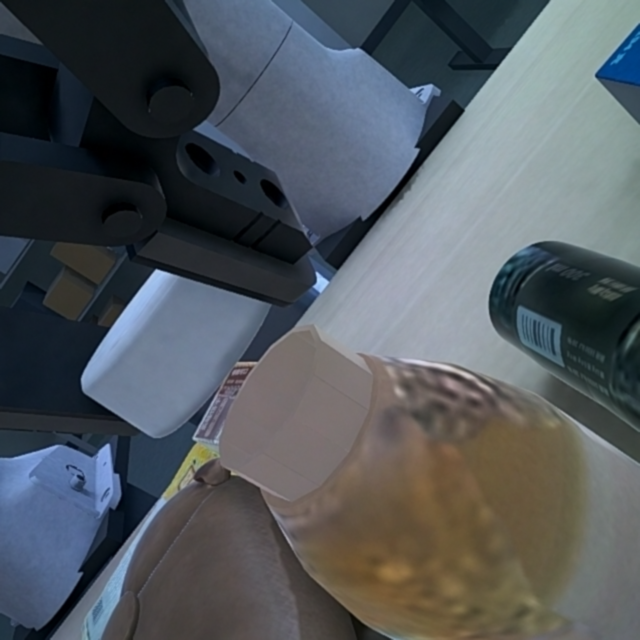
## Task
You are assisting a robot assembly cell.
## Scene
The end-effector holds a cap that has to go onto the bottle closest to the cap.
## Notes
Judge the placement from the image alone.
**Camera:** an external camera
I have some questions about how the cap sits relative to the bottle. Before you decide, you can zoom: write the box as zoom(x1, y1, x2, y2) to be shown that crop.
zoom(30, 200, 360, 530)
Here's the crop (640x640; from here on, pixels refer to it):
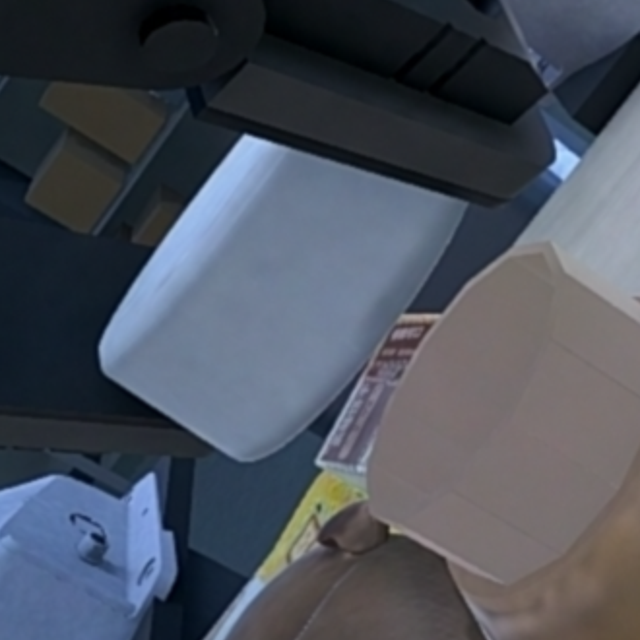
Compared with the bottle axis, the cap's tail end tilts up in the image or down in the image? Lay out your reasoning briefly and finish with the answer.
Leading end at (359, 296)
10 mm back along its center line: (277, 236)
If it were straight, that would be at (274, 242)
The difference has a component of 6.5 px up in the image
At about 10.48 px/mm, that's 6.5 / 10.48 = 0.6 mm
Its tail end leans asin(0.6 / 10) = 3° that way, so its leading end points down in the image
=> up
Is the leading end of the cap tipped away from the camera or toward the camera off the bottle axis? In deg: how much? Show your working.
Leading end at (359, 296)
10 mm back along its center line: (277, 236)
If it were straight, that would be at (274, 242)
The difference has a component of 1.8 px away from the camera
At about 2.26 px/mm, that's 1.8 / 2.26 = 0.8 mm
Its tail end leans asin(0.8 / 10) = 5° that way, so its leading end points toward the camera
=> toward, 5 degrees
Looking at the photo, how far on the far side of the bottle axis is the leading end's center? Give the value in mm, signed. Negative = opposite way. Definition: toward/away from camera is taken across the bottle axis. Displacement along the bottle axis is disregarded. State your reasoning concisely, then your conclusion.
Leading end at (359, 296), bottle at (458, 375)
Gap along the axis ≈ 13.8 mm
Pushed straight on, it lands at (469, 366)
Its miss has a component of 4.0 px toward the camera
Scale that way ≈ 3.6 px/mm
Offset = 4.0 / 3.6 = 1.1 mm
=> -1.1
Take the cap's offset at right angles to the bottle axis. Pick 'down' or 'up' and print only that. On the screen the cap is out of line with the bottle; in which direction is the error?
up
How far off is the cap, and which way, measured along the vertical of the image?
1.4 mm toward the top
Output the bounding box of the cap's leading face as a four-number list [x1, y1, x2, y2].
[238, 139, 486, 465]
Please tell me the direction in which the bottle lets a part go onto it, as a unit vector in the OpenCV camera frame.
[0.76, 0.53, 0.37]
